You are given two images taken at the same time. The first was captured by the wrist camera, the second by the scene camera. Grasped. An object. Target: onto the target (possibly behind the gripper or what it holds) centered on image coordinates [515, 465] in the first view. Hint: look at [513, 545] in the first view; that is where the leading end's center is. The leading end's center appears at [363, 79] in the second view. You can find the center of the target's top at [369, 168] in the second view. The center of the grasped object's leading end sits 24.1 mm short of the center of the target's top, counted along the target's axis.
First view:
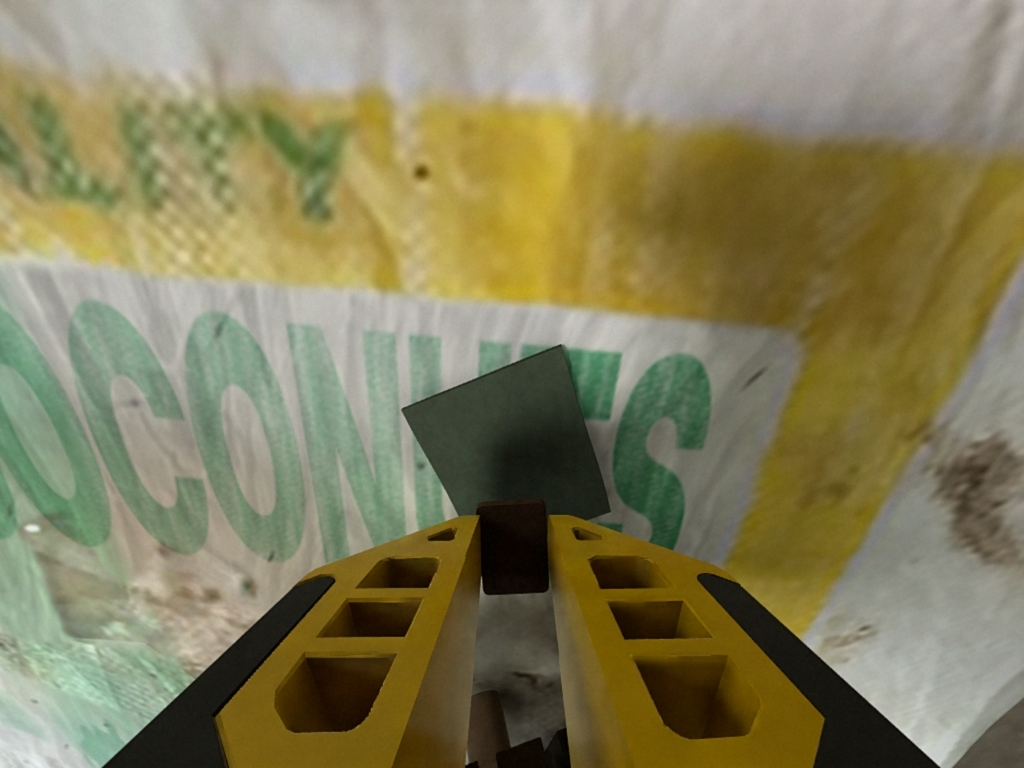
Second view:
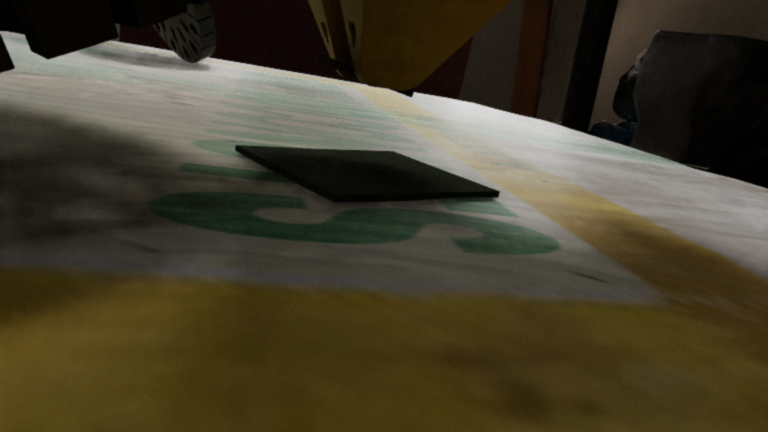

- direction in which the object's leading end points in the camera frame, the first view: [0.00, -0.22, 0.97]
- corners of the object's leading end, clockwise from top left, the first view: [476, 501], [545, 498], [548, 587], [483, 590]

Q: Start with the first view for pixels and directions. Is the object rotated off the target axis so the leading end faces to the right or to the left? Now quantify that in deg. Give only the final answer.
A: left, 1°

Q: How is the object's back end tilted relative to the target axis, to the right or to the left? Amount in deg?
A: right, 1°
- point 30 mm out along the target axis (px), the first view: [512, 546]

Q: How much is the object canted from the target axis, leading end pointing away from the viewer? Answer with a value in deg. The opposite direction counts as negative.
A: 10

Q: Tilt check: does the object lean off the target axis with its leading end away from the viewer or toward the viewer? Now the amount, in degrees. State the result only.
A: away, 10°

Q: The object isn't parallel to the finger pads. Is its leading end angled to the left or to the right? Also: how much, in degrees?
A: Unclear from this view: somewhere between 24° left and 4° right. A closer look or another angle would help.
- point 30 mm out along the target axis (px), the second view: [388, 59]

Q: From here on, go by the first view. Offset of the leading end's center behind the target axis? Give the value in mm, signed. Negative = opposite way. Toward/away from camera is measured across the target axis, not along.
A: 5.8

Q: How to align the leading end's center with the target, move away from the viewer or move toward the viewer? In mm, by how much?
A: toward, 5.8 mm
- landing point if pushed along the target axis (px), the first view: [515, 482]
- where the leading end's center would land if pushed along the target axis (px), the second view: [349, 166]

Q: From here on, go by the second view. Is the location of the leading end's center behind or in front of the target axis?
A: in front

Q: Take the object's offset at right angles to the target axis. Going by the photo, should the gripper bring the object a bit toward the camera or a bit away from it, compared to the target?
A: A bit away from the camera, 1.7 mm.
